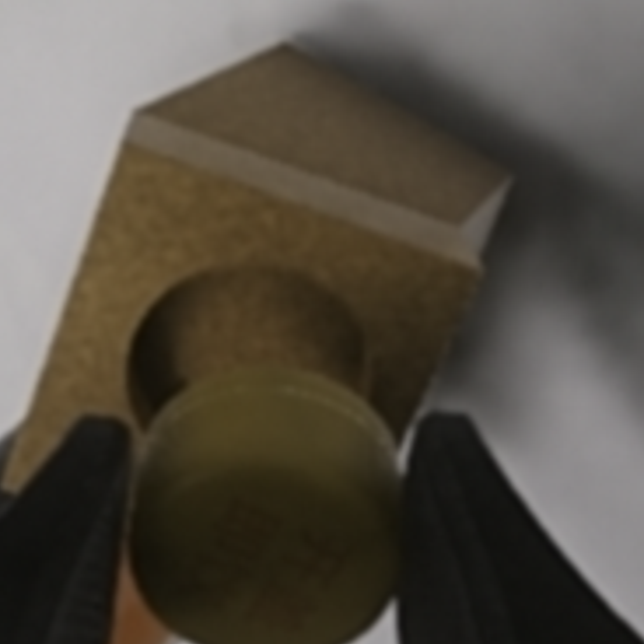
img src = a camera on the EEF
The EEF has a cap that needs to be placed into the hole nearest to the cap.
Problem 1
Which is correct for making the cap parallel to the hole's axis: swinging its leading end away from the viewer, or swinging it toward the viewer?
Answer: Away
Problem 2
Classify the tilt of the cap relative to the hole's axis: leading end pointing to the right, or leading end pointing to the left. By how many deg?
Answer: 4° right
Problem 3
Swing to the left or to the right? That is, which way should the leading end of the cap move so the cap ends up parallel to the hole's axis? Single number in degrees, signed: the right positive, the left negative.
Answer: -4
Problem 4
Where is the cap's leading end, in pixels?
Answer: (269,474)
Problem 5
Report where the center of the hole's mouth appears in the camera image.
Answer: (248,378)
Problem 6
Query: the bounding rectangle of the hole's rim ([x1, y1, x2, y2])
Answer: [125, 262, 370, 487]
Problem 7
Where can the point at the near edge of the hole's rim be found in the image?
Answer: (243,261)
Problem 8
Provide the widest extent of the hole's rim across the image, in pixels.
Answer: 246
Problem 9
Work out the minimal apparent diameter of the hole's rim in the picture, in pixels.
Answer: 224
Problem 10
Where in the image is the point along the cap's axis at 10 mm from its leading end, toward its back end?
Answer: (266,530)
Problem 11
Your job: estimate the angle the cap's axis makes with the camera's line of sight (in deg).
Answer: 38
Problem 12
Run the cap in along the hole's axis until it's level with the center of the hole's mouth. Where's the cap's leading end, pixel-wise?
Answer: (264,379)
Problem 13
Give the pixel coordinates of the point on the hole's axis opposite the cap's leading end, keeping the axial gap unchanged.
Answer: (250,474)
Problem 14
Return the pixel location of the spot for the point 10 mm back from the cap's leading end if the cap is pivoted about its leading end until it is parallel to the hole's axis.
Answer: (271,518)
